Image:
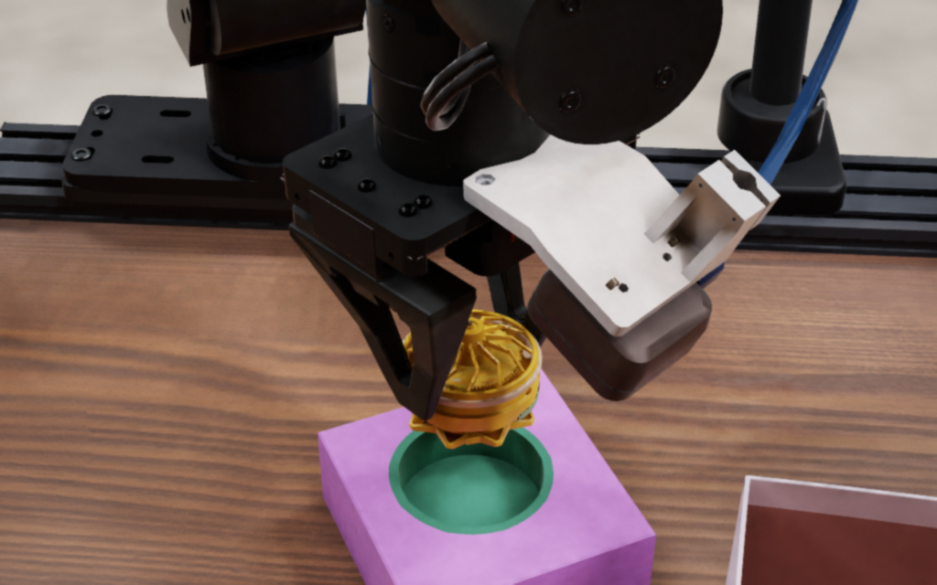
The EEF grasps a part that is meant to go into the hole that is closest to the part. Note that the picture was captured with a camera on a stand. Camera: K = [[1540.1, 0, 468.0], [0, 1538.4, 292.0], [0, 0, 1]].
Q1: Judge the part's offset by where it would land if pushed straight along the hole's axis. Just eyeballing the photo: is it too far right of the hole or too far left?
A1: It's too far left.
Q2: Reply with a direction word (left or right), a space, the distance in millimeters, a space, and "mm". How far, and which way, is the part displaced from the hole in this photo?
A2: left 1 mm
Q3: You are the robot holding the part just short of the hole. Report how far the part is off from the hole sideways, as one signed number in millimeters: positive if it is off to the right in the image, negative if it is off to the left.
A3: -1 mm
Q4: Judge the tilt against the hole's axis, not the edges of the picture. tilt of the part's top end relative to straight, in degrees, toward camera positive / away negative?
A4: -3°
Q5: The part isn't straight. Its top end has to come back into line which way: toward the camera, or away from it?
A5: toward
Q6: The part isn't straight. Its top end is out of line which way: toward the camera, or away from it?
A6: away
